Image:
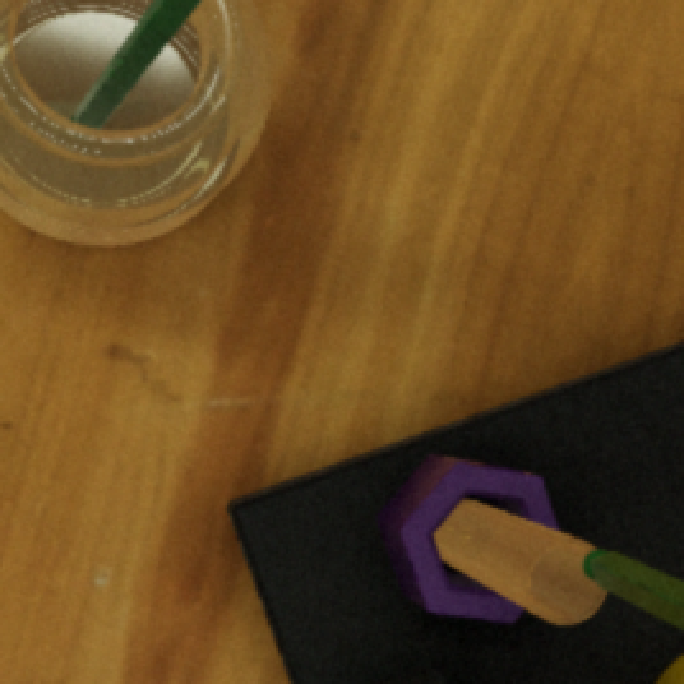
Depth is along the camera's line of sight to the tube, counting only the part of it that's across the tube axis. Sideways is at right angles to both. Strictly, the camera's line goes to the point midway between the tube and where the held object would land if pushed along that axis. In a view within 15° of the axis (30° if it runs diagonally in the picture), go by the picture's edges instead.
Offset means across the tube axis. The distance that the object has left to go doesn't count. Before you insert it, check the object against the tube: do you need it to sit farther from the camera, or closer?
Closer

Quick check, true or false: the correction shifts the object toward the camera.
True

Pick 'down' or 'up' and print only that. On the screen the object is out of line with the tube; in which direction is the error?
up

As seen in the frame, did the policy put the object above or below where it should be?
Above

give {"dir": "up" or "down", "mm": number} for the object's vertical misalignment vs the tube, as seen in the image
{"dir": "up", "mm": 4}
